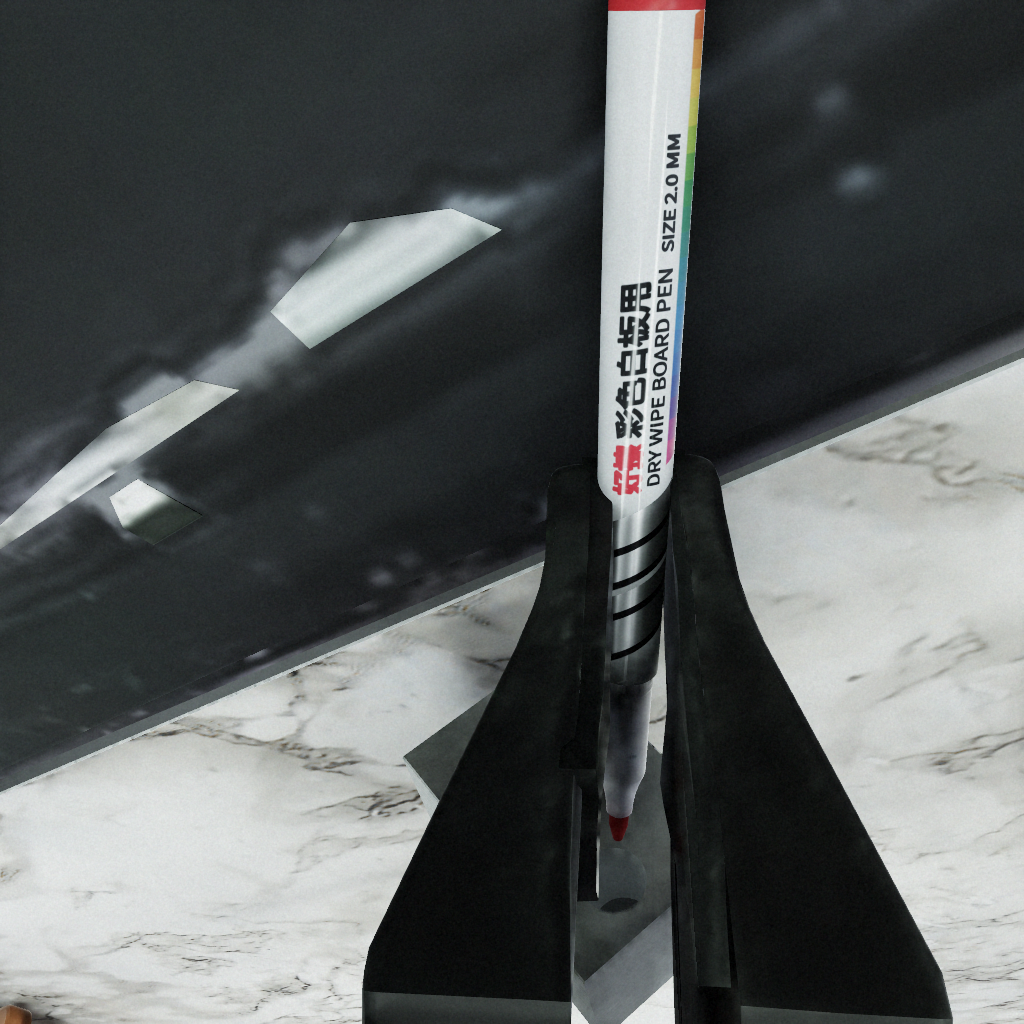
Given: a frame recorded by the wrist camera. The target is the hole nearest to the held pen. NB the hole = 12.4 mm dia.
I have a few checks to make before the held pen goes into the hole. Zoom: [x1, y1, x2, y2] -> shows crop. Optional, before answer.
[530, 730, 780, 980]
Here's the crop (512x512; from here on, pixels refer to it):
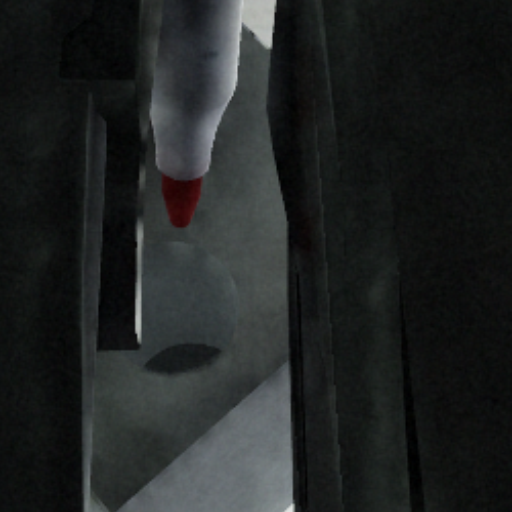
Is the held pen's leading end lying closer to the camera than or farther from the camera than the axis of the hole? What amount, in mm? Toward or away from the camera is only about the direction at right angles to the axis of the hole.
0.3 mm closer
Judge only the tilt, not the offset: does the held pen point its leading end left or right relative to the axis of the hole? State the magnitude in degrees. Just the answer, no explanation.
11 degrees left
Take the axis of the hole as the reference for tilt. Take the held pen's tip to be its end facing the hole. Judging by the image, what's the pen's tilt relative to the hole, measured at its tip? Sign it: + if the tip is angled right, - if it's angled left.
-11°
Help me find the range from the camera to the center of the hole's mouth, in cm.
19.9 cm
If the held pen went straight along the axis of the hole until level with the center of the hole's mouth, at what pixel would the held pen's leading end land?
(195, 304)
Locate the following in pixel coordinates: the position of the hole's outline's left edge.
(103, 319)
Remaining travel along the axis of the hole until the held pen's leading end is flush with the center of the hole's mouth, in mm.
15.4 mm
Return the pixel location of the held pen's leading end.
(179, 224)
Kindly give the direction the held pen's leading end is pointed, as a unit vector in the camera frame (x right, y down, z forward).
[0.01, 0.89, 0.45]
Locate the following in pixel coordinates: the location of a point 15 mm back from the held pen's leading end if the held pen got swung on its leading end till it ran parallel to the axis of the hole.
(162, 135)
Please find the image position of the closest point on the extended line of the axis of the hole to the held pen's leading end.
(152, 226)
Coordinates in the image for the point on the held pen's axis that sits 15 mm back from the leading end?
(186, 87)
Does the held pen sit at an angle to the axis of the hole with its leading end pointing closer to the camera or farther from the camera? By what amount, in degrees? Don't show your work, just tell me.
17 degrees closer
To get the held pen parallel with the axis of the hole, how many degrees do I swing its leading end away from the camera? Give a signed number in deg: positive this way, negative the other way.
+17
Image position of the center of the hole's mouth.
(170, 306)
